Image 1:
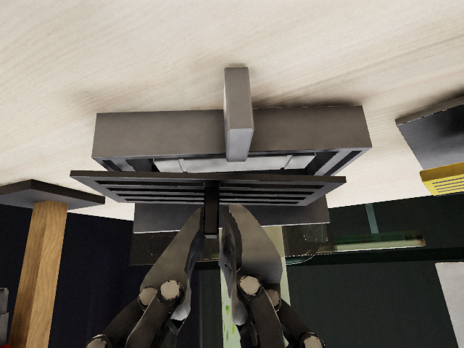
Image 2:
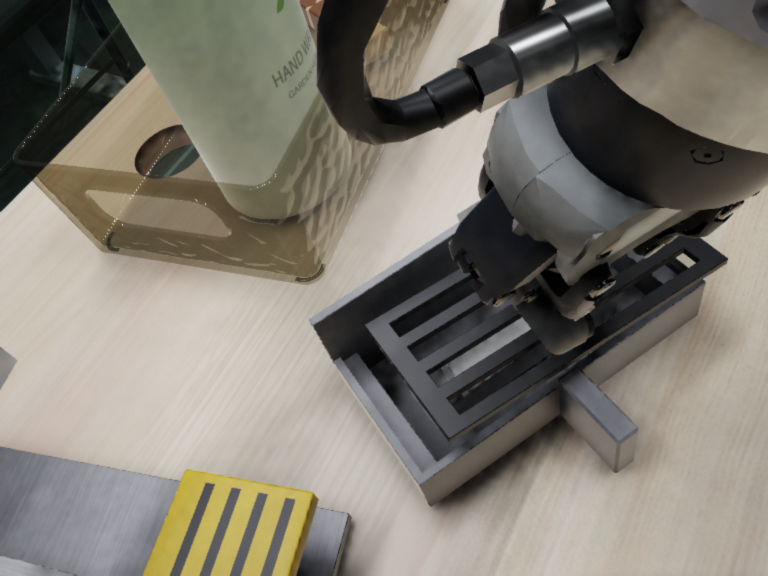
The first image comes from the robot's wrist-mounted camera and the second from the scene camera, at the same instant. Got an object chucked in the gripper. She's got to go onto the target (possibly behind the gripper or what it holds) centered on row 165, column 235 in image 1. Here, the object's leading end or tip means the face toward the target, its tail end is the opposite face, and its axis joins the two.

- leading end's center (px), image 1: x=212, y=188
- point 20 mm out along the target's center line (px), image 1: x=237, y=197
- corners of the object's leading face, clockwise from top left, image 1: x=70, y=169, x=346, y=175, x=305, y=201, x=119, y=198
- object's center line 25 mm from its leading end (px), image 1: x=211, y=232
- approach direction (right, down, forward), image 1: [-0.06, -0.95, 0.31]
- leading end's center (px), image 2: x=542, y=297
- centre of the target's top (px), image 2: x=512, y=331
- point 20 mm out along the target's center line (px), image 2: x=508, y=305
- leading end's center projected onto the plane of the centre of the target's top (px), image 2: x=544, y=317
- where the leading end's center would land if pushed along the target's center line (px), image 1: x=212, y=165
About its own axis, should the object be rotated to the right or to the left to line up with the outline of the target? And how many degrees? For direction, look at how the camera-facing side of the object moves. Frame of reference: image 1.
left, 1°
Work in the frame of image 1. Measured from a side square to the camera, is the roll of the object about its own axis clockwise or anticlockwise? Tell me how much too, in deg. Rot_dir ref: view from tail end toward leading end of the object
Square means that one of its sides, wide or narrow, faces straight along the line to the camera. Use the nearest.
anticlockwise, 2°
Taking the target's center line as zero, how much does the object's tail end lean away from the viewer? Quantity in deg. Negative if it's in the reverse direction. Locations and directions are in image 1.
+1
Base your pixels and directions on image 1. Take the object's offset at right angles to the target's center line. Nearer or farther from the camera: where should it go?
farther
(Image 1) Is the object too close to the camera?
Yes.
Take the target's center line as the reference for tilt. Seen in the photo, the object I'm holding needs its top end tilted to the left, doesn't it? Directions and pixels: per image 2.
Yes
